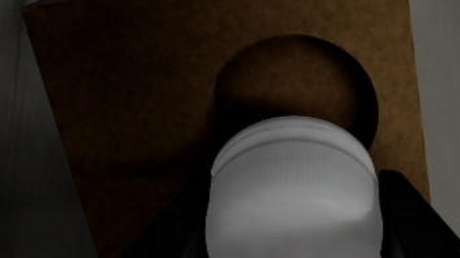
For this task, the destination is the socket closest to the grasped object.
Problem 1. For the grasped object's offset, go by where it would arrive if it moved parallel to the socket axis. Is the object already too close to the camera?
No

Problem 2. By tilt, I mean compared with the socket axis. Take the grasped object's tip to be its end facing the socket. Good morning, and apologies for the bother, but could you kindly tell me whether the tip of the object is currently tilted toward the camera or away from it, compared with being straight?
Toward

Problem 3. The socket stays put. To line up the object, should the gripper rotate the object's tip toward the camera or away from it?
Rotate the tip 9.3° away from the camera.

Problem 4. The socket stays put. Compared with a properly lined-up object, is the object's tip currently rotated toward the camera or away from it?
The tip is rotated 9.3° toward the camera.
